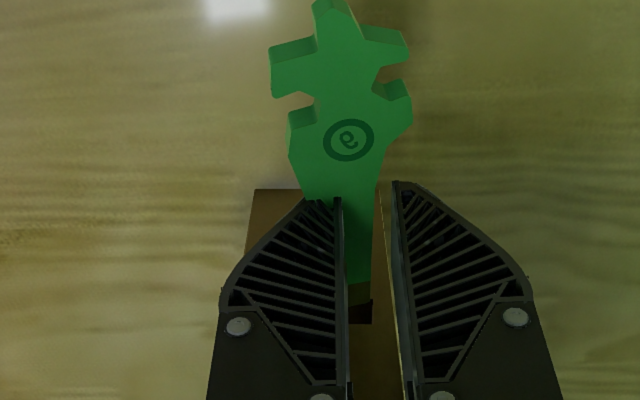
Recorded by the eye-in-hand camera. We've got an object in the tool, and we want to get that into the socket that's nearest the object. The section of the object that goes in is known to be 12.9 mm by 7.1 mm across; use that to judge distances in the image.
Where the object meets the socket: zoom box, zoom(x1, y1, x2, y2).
zoom(220, 150, 470, 400)
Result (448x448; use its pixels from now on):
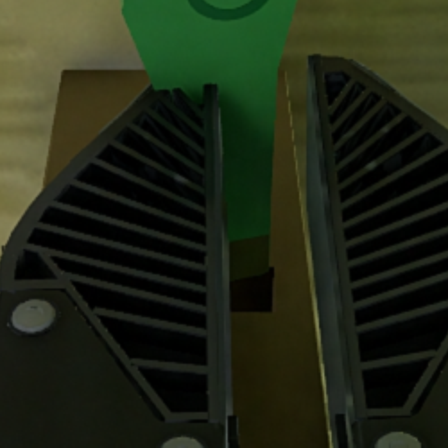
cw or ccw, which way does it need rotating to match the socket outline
cw
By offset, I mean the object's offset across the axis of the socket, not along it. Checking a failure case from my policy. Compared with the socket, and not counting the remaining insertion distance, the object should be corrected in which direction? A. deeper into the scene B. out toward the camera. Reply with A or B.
A
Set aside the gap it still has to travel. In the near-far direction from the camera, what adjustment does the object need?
Move it farther from the camera.
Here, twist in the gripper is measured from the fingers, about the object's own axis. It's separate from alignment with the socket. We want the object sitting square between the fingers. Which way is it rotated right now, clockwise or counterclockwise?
Right now it's rotated counterclockwise, by 8°.
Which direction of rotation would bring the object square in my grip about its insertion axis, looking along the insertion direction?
Clockwise
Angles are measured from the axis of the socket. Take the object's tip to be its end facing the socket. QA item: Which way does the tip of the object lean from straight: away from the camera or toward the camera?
The tip leans 10° away from the camera.
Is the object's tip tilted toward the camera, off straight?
No.
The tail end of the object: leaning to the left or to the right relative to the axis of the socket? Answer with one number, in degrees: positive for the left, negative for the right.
1
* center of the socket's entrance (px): (220, 288)
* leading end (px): (219, 267)
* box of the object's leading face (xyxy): [175, 246, 263, 290]
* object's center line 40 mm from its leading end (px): (217, 56)
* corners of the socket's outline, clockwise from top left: (165, 266), (273, 266), (277, 312), (164, 312)
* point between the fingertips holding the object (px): (222, 138)
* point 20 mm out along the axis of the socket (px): (222, 178)
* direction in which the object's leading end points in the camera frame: [0.03, 0.77, 0.64]
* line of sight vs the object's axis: 43°
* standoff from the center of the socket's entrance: 4 mm
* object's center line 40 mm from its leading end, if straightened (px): (223, 28)
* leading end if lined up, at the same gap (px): (220, 265)
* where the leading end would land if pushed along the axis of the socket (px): (218, 291)
